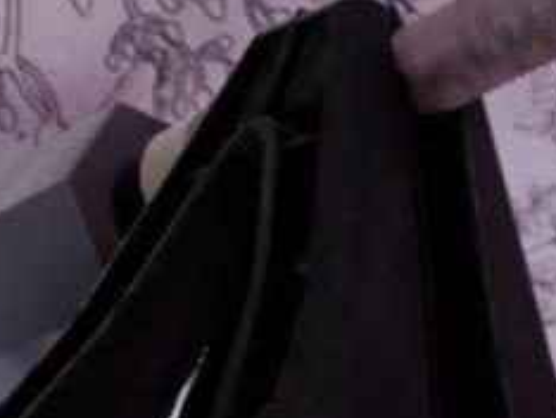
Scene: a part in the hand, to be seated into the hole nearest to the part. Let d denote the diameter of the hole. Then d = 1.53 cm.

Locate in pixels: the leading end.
(188, 192)

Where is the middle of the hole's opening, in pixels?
(166, 219)

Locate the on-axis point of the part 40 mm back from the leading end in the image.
(487, 37)

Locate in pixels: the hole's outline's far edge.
(208, 199)

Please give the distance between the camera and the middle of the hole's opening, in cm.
16.9 cm

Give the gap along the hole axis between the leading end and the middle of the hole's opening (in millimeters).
8 mm

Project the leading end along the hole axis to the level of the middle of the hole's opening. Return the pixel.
(134, 218)

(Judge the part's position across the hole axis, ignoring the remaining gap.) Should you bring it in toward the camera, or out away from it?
Out away from it

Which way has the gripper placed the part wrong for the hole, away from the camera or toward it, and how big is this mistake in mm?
Toward the camera, 4 mm.

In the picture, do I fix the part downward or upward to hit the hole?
Fix it downward in the picture.

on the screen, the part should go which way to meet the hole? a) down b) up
a

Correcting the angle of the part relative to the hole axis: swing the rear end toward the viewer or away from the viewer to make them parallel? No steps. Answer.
Away

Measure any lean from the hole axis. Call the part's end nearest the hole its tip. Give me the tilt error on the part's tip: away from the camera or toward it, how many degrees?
Away from the camera, 5.4°
